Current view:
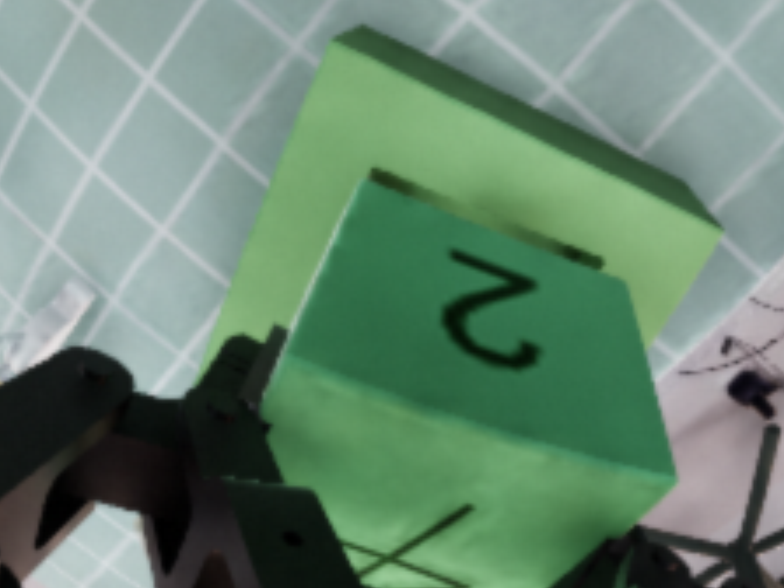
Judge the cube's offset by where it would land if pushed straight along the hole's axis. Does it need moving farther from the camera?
Yes.
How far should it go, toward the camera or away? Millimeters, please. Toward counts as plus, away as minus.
-13.5 mm
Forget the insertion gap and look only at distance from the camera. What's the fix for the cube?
Move it away from the camera.
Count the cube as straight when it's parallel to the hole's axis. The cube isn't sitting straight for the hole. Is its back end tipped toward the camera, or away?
Away
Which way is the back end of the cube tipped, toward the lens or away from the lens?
Away from the lens
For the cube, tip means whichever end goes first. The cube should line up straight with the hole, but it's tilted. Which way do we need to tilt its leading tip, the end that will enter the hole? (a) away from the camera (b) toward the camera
a
